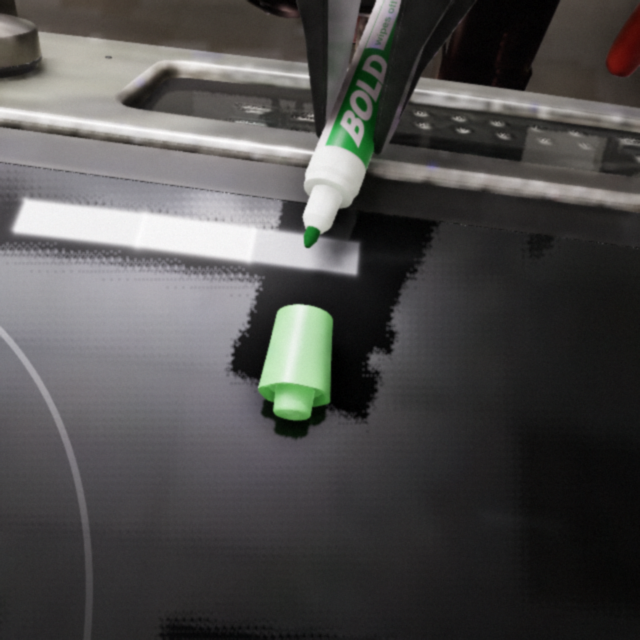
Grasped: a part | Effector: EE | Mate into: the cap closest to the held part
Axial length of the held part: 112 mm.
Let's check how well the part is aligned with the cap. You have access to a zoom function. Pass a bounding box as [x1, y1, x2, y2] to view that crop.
[200, 160, 440, 400]
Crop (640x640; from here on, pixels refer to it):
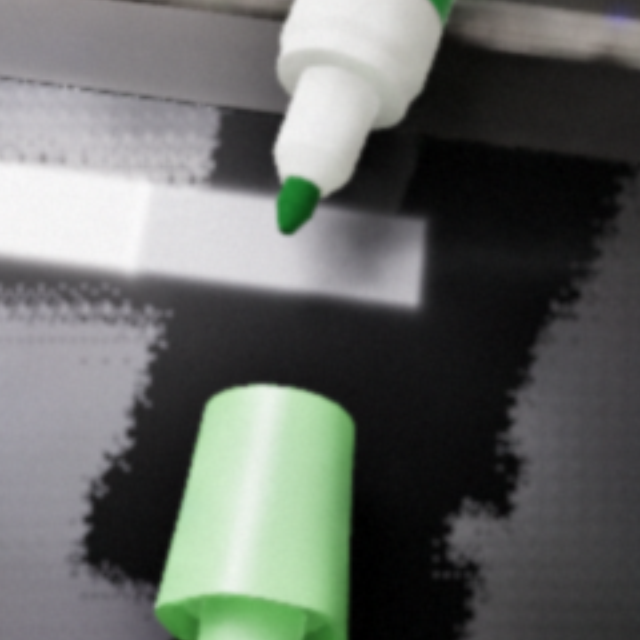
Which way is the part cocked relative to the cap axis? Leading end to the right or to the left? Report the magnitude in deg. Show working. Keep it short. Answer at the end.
Leading end at (284, 232)
20 mm back along its center line: (343, 83)
If it were straight, that would be at (304, 90)
The difference has a component of 36.8 px to the right
At about 8.6 px/mm, that's 36.8 / 8.6 = 4.3 mm
Its rear end leans asin(4.3 / 20) = 12° that way, so its leading end points to the left
Answer: 12° left
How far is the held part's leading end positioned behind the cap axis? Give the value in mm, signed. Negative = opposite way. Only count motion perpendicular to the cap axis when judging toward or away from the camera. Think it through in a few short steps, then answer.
Leading end at (284, 232), cap at (279, 420)
Gap along the axis ≈ 23.8 mm
Pushed straight in, it lands at (258, 423)
Its miss has a component of 5.1 px away from the viewer
Scale that way ≈ 4.22 px/mm
Offset = 5.1 / 4.22 = 1.2 mm
Answer: +1.2
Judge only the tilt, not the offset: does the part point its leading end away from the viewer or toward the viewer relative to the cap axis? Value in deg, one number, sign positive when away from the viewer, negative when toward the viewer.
+9
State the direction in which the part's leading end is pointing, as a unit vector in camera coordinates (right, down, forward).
[-0.33, 0.90, -0.30]
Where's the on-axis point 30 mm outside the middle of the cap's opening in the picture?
(311, 183)
